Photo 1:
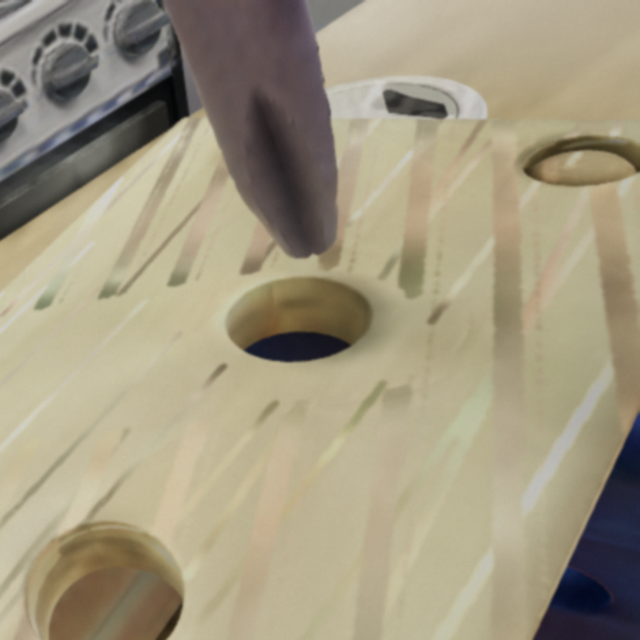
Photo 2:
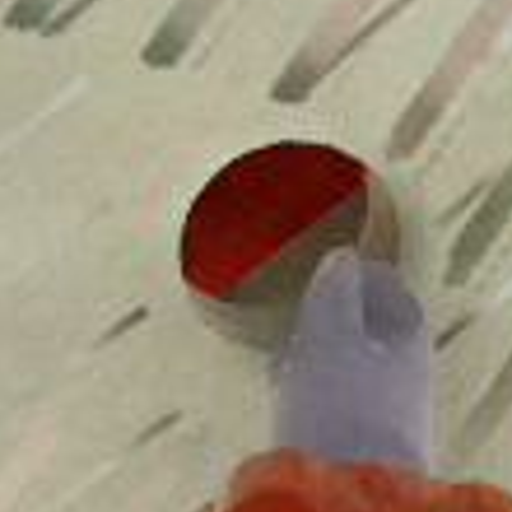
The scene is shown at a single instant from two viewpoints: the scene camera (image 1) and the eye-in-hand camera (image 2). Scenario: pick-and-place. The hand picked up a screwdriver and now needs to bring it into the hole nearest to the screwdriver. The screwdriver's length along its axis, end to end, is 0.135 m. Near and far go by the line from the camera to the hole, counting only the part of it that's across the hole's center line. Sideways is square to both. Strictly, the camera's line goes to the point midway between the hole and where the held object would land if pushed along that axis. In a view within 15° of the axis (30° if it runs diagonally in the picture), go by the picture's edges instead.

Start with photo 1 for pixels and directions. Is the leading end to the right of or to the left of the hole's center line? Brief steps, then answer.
Leading end at [311, 245], hole at [294, 316]
Gap along the axis ≈ 8.7 mm
Pushed straight in, it lands at [311, 307]
Its miss has a component of 16.8 px right
Scale that way ≈ 9.86 px/mm
Offset = 16.8 / 9.86 = 1.7 mm
Answer: Right
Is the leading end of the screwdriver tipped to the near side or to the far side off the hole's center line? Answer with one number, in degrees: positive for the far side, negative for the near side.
7
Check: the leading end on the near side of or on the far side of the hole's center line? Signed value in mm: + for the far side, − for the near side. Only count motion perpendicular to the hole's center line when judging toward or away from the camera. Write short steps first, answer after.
Photo 1: leading end at [311, 245], hole at [294, 316]
Photo 2: leading end at [352, 280], hole at [290, 247]
Let g be the gap along the axis, d the offset away from photo 1's camera, and s the offset to the right in photo 1
s ≈ 1.7 mm
In photo 1 it looks 7.5 mm out along the axis: 0.75 g + 0.66 d - 0.01 s = 7.5
In photo 2 it looks 2.2 mm across the axis (right is positive): 0.86 d + 0.51 s = 2.2
Solving: g = 8.7 mm, d = 1.6 mm
Answer: 1.6
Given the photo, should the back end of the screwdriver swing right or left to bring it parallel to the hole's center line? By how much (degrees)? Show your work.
Leading end at [311, 245]
20 mm back along its center line: [262, 87]
If it were straight, that would be at [312, 58]
The difference has a component of 51.3 px left
At about 13.11 px/mm, that's 51.3 / 13.11 = 3.9 mm
Its back end leans asin(3.9 / 20) = 11° that way, so its leading end points right
Answer: Right, 11°
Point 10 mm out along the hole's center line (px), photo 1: [293, 245]
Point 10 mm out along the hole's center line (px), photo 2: [323, 297]
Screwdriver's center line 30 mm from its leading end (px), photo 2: [350, 466]
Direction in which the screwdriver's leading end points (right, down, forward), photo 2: [-0.05, -0.28, 0.96]
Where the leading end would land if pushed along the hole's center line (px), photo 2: [322, 237]
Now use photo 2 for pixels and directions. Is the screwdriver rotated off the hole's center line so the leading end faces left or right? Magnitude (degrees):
Right, 13°
